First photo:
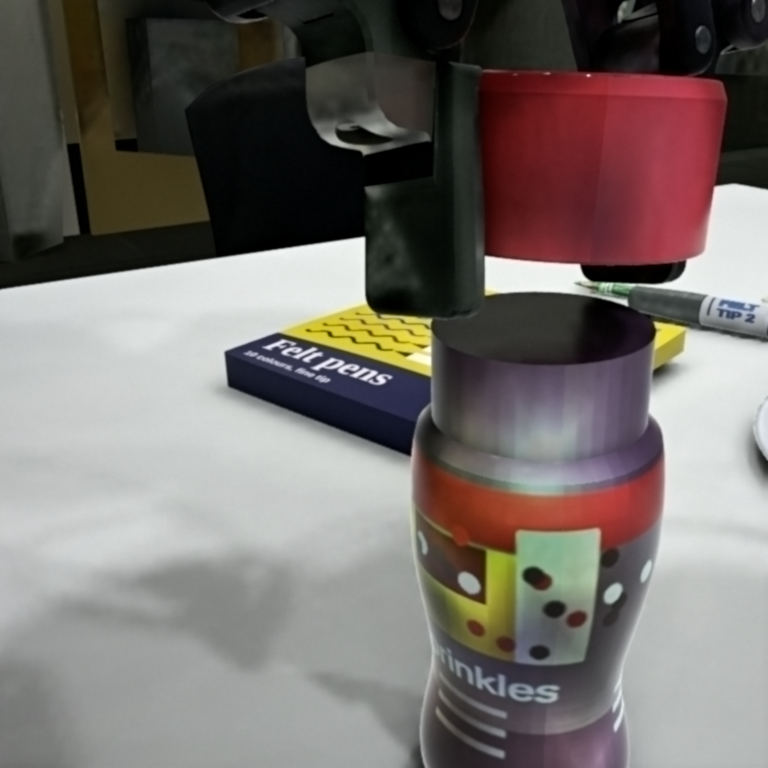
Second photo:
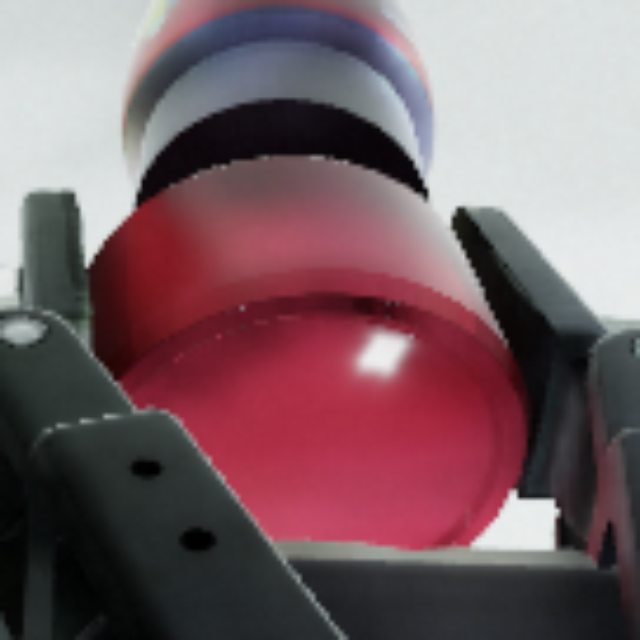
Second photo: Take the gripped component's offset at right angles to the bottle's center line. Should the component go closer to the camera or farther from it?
Closer

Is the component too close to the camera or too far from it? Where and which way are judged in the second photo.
Too far

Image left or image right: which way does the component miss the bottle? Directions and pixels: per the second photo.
Image left

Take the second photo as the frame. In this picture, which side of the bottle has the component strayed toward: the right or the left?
It has strayed toward the left.

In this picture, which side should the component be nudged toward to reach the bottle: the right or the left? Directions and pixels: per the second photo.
It should be nudged toward the right.

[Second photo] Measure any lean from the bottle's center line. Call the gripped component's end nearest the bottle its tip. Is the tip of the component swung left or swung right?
It's swung left.

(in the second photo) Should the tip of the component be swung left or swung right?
It should be swung right.

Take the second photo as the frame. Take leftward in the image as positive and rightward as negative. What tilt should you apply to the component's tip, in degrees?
-6°
